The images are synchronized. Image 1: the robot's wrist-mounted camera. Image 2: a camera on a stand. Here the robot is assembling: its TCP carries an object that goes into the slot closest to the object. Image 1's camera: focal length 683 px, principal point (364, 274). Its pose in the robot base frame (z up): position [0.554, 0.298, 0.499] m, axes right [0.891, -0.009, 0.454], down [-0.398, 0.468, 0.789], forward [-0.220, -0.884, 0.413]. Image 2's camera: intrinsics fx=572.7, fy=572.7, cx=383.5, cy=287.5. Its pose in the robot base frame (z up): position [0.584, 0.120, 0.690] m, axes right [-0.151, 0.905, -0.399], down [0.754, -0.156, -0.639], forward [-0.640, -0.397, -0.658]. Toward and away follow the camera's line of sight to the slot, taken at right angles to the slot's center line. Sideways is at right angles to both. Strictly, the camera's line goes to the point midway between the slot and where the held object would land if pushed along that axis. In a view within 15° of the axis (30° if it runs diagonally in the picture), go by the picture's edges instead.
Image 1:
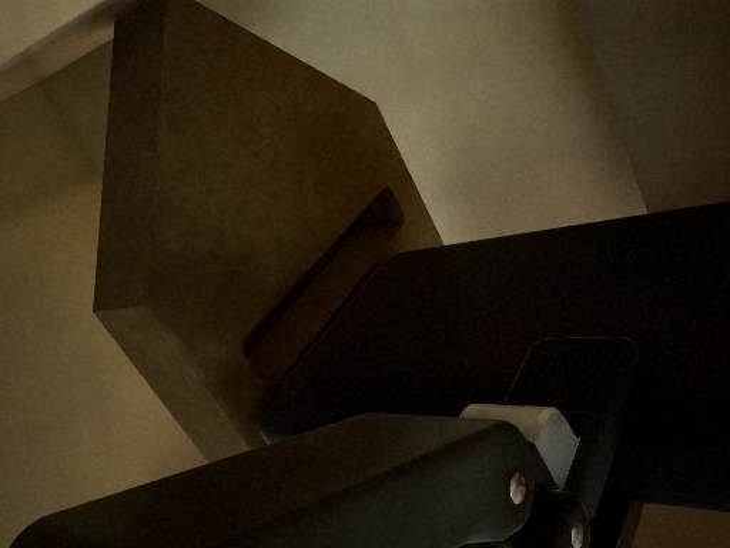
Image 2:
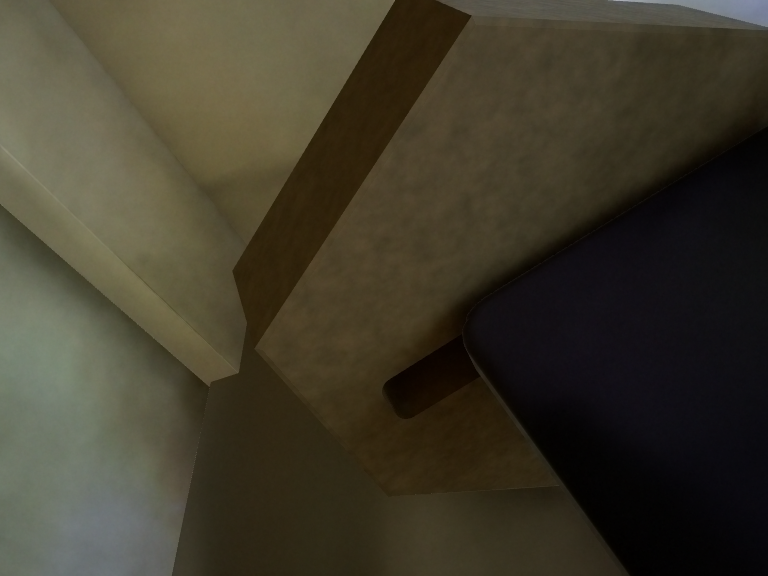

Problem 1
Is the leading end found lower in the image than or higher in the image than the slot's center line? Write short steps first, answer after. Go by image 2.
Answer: Leading end at (621, 228), slot at (555, 303)
Gap along the axis ≈ 3.0 mm
Pushed straight in, it lands at (612, 221)
Its miss has a component of 99.5 px toward the top of the picture
Scale that way ≈ 4.66 px/mm
Offset = 99.5 / 4.66 = 21.4 mm
Answer: higher

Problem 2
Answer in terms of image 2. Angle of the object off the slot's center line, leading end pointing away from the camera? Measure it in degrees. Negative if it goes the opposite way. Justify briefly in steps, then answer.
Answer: Leading end at (621, 228)
30 mm back along its center line: (738, 313)
If it were straight, that would be at (738, 312)
The difference has a component of 1.1 px further from the camera
At about 2.8 px/mm, that's 1.1 / 2.8 = 0.4 mm
Its tail end leans asin(0.4 / 30) = 1° that way, so its leading end points nearer to the camera
Answer: -1

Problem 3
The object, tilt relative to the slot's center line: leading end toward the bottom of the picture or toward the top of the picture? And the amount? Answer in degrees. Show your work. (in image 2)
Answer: Leading end at (621, 228)
30 mm back along its center line: (738, 313)
If it were straight, that would be at (738, 312)
The difference has a component of 0.7 px toward the bottom of the picture
At about 6.24 px/mm, that's 0.7 / 6.24 = 0.1 mm
Its tail end leans asin(0.1 / 30) = 0° that way
Answer: 0°
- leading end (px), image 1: (333, 342)
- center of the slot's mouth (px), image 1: (335, 275)
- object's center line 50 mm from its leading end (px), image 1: (468, 336)
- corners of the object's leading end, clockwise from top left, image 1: (383, 258), (398, 285), (271, 446), (250, 416)
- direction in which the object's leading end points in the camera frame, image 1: [-0.74, 0.10, 0.66]
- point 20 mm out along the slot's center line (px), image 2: (612, 360)
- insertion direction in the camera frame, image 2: [-0.35, -0.56, 0.75]
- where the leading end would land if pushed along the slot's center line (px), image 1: (326, 342)

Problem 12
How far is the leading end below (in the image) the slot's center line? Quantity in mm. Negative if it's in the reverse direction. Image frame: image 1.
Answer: 21.1
